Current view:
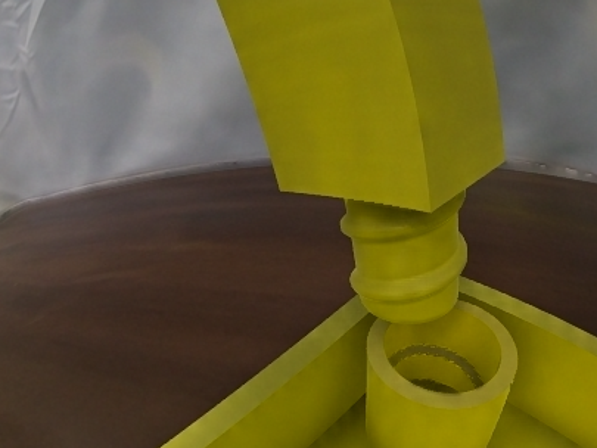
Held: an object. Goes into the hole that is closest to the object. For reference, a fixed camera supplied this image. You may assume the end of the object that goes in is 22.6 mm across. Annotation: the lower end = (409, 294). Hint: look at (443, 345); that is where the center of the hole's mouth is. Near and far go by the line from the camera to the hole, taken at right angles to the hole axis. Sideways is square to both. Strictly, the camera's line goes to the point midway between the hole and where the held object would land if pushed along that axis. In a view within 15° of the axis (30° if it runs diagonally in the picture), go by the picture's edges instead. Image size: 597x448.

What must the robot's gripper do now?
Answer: Swing the object's top 4° right and 3° toward the camera, pivoting on its lower end. Move the object 8.0 mm right and 5.9 mm toward the camera. Then guide it straight in.
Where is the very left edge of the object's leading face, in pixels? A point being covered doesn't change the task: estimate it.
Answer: (360, 293)
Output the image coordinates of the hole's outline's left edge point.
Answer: (383, 337)
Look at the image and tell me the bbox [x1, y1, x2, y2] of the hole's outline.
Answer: [383, 306, 501, 393]
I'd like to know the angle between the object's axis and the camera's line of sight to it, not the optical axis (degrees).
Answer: 58°
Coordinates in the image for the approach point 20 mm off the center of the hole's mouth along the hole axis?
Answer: (453, 256)
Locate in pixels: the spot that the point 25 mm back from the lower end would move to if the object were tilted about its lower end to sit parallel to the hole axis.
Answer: (406, 174)
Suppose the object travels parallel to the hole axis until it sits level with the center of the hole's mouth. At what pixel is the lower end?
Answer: (407, 321)
